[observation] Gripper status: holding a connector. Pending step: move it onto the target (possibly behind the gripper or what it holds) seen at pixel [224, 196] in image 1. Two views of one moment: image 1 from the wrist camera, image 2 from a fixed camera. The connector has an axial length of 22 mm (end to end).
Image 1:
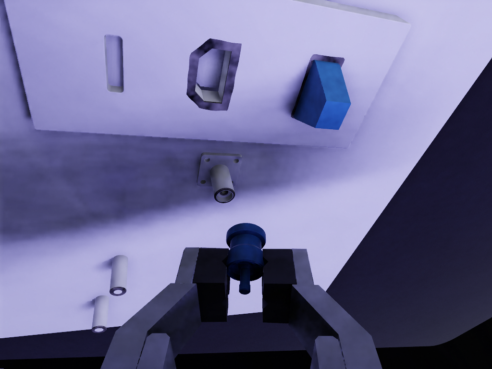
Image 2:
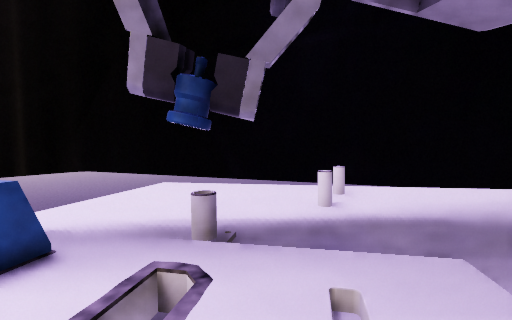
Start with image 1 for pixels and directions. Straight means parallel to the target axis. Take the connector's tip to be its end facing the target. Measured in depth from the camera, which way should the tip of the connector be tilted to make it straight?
Toward the camera
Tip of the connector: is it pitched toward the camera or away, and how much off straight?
Away, 2°
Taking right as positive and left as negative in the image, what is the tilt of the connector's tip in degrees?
13°
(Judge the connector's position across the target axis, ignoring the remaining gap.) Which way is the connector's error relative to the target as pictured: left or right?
Right
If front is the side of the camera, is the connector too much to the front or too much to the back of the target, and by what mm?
Too much to the front, 1.1 mm.
